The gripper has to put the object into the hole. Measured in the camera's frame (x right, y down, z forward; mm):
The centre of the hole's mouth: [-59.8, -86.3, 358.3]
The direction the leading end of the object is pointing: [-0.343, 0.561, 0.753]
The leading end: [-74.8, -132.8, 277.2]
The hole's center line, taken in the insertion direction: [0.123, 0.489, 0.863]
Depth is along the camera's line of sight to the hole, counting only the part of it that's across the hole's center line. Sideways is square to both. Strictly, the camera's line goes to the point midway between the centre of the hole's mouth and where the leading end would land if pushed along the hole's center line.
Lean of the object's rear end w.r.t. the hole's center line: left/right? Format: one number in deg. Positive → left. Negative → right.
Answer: -28
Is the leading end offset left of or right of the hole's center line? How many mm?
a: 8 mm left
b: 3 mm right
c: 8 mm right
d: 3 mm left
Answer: d
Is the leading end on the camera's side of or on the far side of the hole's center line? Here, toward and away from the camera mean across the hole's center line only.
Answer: far side
